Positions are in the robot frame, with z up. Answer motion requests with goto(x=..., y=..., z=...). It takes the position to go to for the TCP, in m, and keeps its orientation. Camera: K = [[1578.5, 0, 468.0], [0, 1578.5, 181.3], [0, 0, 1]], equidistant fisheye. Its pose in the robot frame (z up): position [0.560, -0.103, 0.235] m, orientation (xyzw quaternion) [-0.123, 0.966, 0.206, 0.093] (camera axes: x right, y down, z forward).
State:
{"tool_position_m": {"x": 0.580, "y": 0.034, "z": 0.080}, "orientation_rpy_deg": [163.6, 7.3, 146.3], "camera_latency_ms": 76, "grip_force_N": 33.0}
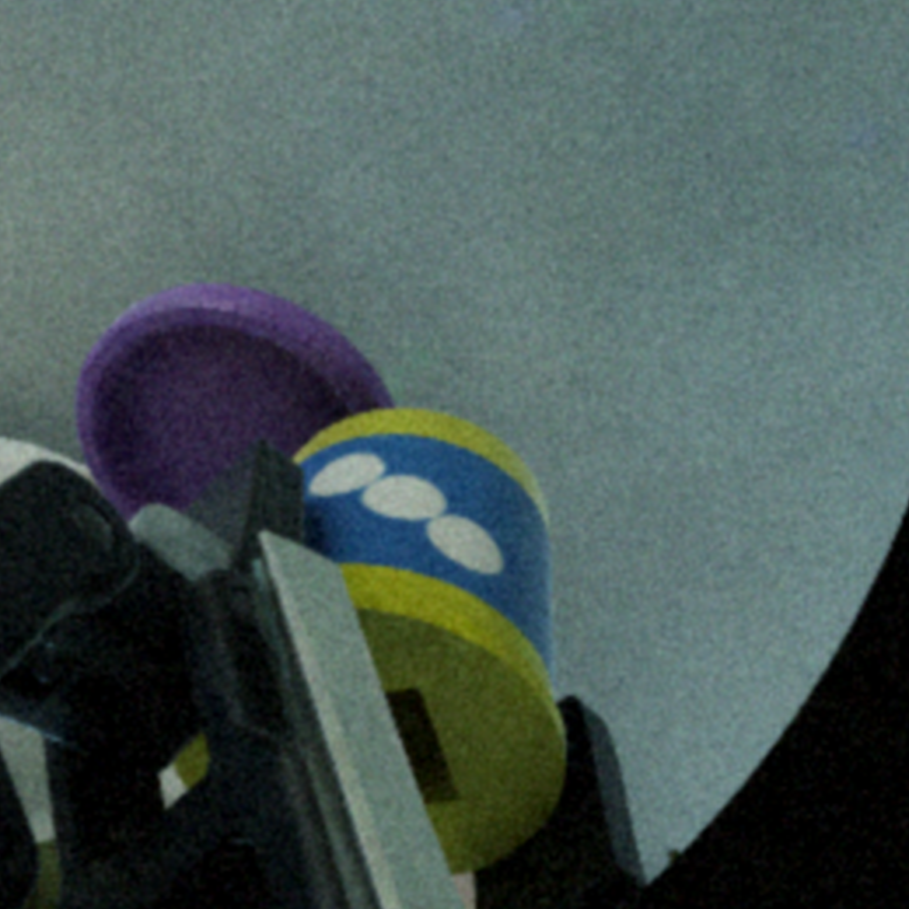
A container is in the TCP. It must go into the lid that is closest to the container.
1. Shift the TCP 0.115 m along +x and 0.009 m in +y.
goto(x=0.695, y=0.043, z=0.080)
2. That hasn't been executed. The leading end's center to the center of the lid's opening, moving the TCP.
goto(x=0.609, y=0.038, z=0.075)
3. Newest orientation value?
[163.6, 7.3, 146.3]
